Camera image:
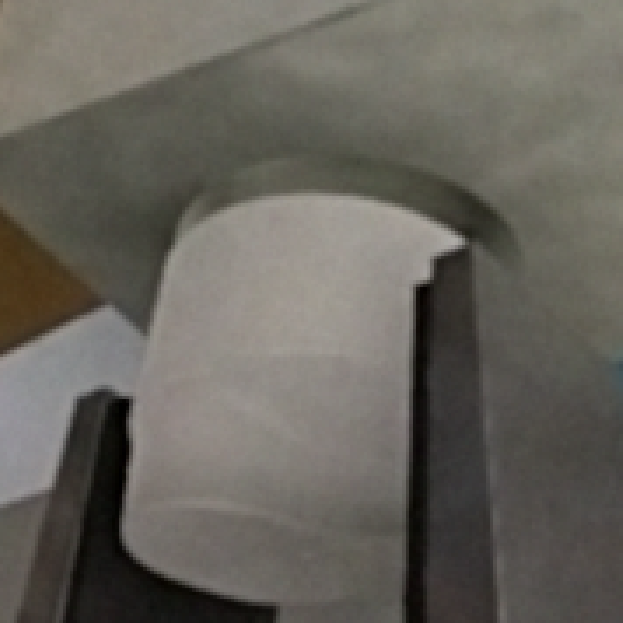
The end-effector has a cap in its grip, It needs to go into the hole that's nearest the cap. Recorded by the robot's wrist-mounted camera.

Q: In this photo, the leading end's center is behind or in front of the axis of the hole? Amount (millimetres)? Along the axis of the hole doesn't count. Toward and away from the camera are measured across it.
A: 5 mm in front
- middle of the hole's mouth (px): (347, 267)
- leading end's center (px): (330, 301)
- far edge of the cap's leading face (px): (323, 391)
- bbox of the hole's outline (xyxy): [176, 154, 525, 362]
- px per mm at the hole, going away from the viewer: 5.9
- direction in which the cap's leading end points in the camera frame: [0.12, -0.69, 0.71]
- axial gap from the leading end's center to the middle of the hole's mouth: 8 mm
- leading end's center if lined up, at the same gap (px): (342, 333)
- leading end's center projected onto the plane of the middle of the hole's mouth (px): (336, 236)
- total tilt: 1°
